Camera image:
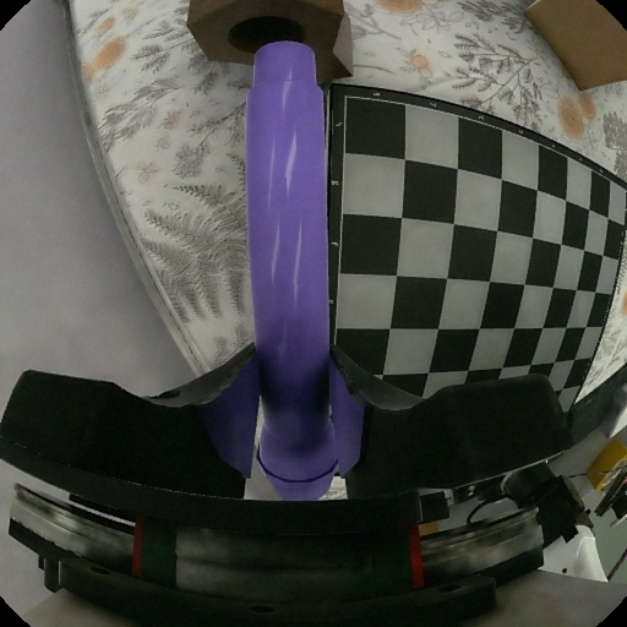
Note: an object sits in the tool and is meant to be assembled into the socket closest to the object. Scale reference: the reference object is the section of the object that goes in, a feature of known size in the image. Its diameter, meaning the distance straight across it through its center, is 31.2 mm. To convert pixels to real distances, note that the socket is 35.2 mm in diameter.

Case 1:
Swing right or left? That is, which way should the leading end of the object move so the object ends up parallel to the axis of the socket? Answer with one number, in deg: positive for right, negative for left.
0
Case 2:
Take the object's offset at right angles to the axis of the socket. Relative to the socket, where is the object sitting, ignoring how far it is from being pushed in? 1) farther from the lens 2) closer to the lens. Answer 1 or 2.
2
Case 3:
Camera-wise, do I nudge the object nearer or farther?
farther
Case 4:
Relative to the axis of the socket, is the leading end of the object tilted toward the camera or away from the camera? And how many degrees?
1° away
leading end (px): (284, 54)
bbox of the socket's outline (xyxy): [227, 16, 306, 53]
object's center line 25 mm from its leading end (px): (284, 103)
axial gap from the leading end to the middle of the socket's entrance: 15 mm
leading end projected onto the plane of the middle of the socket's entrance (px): (284, 29)
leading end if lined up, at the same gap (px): (266, 61)
